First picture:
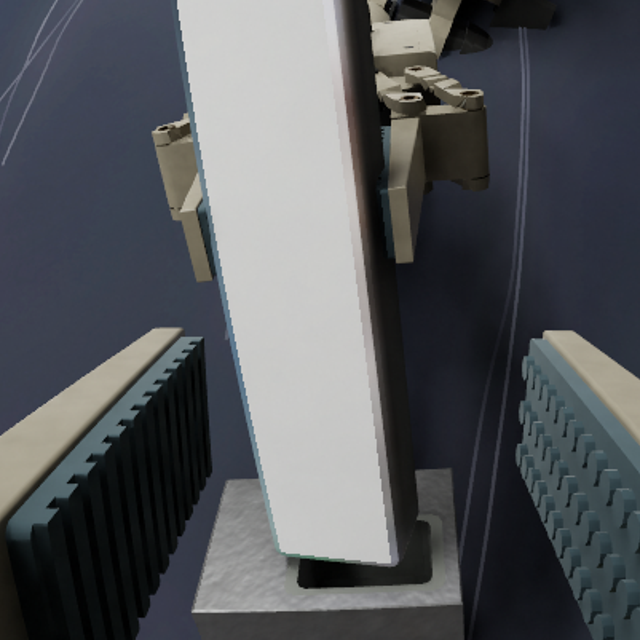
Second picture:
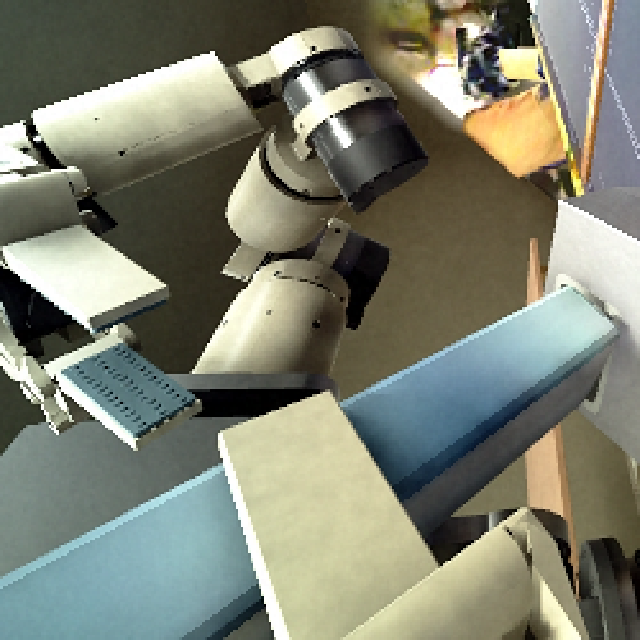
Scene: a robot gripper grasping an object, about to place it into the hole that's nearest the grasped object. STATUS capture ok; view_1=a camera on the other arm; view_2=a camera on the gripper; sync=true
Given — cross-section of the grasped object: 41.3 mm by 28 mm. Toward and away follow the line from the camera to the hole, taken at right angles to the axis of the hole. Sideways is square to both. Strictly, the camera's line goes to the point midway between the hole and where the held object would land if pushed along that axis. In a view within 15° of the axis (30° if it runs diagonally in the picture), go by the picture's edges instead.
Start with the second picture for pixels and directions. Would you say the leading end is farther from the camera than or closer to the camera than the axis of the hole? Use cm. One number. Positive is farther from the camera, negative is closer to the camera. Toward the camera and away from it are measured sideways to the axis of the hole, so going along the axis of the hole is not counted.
-0.6

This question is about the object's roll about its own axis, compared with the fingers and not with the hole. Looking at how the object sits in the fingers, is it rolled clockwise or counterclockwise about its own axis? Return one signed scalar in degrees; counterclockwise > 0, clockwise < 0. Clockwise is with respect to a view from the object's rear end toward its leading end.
-12

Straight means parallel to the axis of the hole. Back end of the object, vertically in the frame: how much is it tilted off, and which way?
3°, down

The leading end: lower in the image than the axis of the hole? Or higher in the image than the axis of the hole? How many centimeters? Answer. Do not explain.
0.0 cm

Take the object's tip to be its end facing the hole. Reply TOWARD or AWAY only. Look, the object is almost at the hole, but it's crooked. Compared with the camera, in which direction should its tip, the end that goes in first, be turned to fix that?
TOWARD

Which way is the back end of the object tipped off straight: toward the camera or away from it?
The back end is tipped toward the camera.

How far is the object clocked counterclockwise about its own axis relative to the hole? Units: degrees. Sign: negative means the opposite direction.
-13

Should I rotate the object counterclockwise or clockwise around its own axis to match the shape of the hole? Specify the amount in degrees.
Counterclockwise, 13°
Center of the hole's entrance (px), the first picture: (365, 553)
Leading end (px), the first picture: (349, 537)
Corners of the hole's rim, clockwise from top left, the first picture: (304, 525), (430, 519), (432, 583), (295, 589)
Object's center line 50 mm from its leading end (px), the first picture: (327, 400)
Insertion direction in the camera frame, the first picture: [0.09, 0.83, 0.55]
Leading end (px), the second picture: (578, 341)
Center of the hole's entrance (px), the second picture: (577, 343)
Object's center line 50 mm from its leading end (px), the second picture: (479, 410)
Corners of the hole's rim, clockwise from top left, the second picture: (560, 281), (615, 317), (594, 406), (545, 364)
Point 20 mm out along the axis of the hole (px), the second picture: (541, 363)
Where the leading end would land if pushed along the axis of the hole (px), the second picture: (586, 337)
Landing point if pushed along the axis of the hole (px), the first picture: (350, 546)

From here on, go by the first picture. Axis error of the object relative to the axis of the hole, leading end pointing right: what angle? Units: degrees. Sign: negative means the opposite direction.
0
